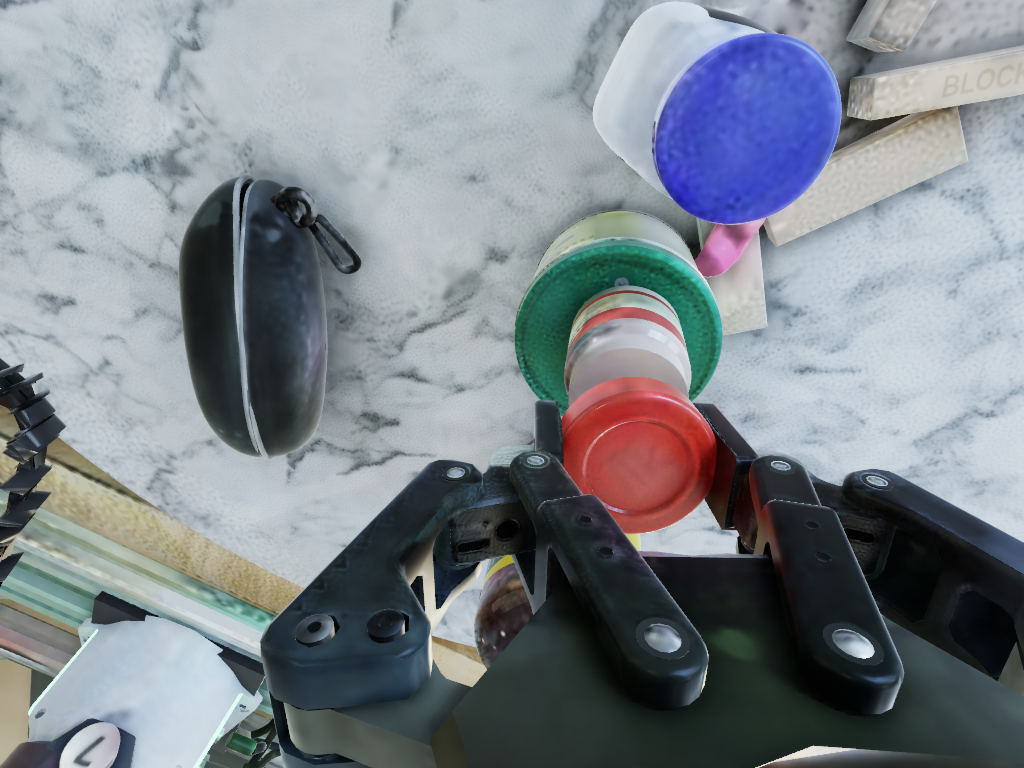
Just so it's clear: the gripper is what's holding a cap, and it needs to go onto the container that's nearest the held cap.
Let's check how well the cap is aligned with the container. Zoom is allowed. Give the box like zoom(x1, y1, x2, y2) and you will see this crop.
zoom(520, 310, 810, 600)
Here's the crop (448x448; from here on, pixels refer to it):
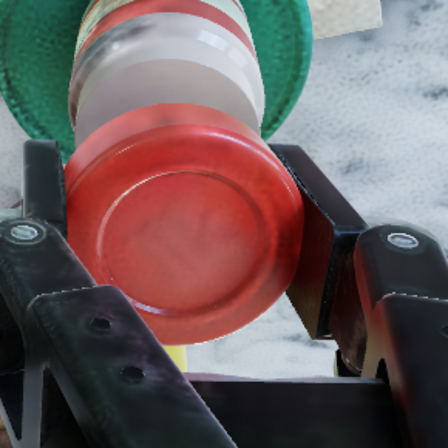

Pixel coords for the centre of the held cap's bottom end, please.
[168, 209]

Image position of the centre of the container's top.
[165, 140]

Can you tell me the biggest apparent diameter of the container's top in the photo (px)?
187

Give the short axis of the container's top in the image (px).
153

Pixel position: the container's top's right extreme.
[261, 137]

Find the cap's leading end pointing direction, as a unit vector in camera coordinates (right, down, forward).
[0.03, -0.35, 0.93]

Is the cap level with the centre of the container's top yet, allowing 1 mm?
No

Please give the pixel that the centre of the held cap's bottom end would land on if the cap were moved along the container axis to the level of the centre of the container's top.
[165, 139]

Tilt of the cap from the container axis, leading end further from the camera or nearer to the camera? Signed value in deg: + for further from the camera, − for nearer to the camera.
9

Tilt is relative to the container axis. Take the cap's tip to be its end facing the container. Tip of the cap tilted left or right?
Left

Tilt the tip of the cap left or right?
Right
